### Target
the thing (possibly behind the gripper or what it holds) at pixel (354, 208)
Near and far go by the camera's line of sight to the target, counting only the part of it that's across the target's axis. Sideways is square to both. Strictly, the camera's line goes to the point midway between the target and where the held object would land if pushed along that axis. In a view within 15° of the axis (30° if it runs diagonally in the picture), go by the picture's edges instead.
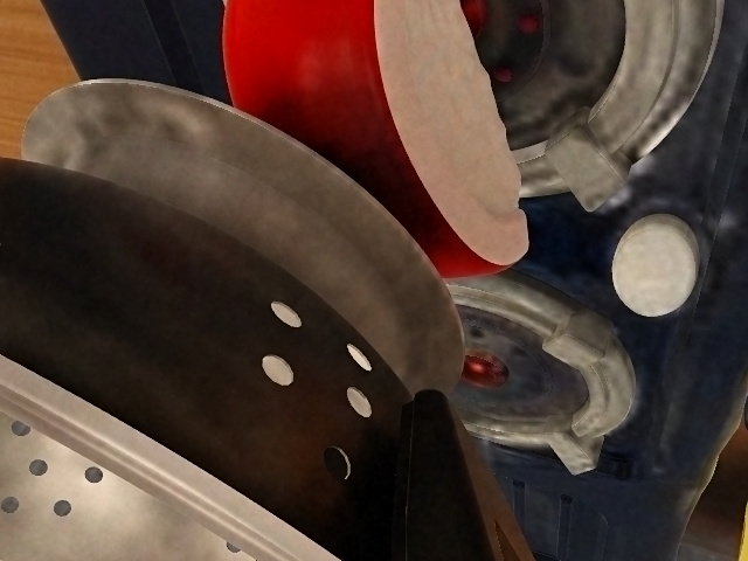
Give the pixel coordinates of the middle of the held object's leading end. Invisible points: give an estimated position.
(239, 275)

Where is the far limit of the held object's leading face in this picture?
(199, 357)

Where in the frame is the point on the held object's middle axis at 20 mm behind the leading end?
(153, 408)

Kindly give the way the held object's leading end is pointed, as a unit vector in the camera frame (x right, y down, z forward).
[0.39, -0.75, 0.53]

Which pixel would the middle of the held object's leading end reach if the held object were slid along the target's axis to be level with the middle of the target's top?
(295, 184)

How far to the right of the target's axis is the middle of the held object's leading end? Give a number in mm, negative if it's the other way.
-8.6

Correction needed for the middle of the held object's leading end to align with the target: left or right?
right

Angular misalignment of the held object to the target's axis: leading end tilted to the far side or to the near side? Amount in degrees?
1° to the near side

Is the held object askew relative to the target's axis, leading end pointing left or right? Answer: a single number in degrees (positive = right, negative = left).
1

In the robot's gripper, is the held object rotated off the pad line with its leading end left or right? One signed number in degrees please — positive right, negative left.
29
